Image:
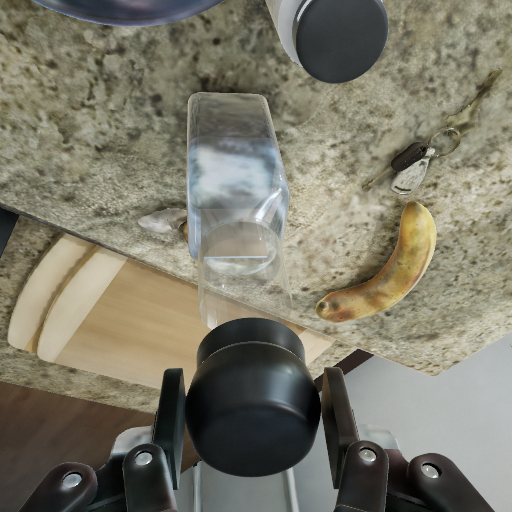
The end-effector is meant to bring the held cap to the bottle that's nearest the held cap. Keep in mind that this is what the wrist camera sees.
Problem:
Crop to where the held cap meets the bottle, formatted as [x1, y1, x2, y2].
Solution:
[120, 212, 420, 512]
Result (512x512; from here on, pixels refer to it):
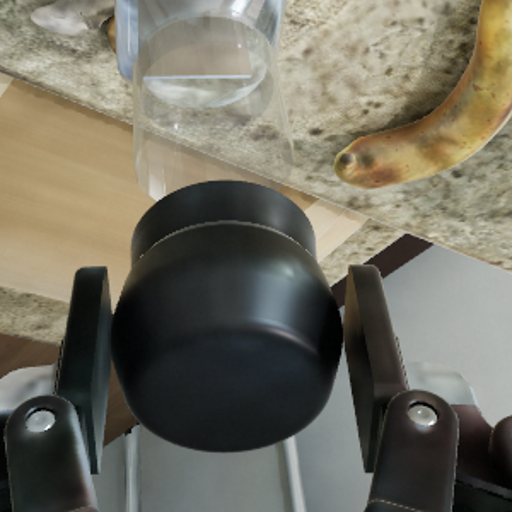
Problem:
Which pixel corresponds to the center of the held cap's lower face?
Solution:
[223, 250]
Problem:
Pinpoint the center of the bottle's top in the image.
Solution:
[215, 170]
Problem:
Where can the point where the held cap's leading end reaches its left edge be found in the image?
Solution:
[131, 257]
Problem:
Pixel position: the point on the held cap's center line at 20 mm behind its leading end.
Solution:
[225, 312]
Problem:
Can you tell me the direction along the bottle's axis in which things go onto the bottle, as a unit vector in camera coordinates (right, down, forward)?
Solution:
[-0.10, -0.70, 0.71]
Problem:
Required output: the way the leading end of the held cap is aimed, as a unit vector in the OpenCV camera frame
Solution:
[-0.04, -0.53, 0.85]
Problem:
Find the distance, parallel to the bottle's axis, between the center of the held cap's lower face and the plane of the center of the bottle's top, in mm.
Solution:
21.9 mm
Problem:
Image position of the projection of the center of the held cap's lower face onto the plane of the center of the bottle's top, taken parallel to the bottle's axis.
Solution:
[216, 182]
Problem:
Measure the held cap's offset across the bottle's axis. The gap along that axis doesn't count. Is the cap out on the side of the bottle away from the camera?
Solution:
Yes
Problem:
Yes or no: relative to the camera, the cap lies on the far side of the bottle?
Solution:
Yes
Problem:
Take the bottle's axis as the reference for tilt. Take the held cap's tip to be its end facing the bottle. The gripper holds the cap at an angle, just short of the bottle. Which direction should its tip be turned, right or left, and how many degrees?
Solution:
Left, 3 degrees
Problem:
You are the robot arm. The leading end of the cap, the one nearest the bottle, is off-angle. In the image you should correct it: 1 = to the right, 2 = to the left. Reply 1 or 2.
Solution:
2
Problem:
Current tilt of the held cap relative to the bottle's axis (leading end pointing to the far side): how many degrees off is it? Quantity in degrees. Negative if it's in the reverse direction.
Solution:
+13
